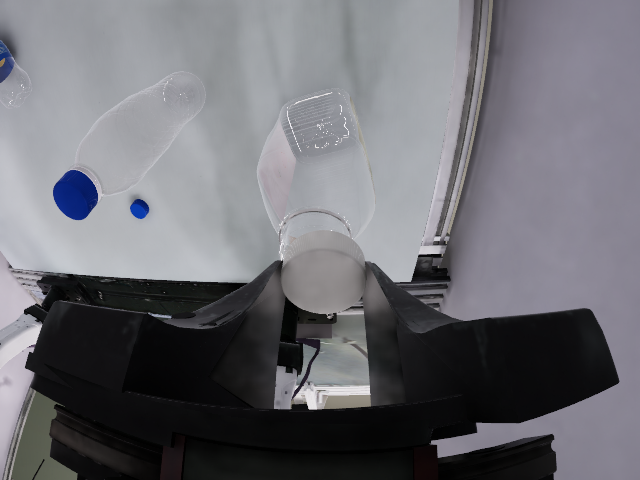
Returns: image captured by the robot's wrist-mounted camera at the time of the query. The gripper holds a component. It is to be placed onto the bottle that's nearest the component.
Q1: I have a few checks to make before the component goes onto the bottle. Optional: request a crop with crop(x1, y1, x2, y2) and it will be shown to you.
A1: crop(250, 180, 410, 340)
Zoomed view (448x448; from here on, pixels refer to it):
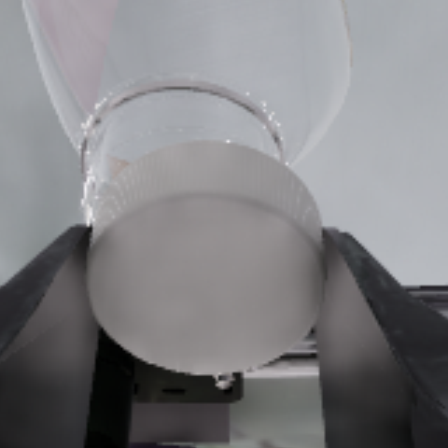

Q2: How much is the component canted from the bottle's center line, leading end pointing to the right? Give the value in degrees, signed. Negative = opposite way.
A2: 1

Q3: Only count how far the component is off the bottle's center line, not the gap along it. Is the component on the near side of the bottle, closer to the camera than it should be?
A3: Yes

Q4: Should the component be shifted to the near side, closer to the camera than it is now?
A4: No

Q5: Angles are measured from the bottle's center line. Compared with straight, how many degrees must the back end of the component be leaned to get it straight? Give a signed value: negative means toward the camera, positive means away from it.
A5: +9°

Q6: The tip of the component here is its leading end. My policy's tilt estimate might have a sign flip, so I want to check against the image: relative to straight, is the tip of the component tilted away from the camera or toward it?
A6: The tip is tilted away from the camera.
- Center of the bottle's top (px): (178, 222)
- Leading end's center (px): (207, 238)
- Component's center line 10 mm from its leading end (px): (206, 272)
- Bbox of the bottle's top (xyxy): [84, 150, 274, 284]
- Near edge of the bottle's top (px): (180, 149)
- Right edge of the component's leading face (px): (321, 243)
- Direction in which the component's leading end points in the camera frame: [0.04, -0.54, 0.84]
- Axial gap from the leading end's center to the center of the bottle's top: 6.0 mm
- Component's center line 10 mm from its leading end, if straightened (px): (206, 279)
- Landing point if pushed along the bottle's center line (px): (208, 215)
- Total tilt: 9 degrees
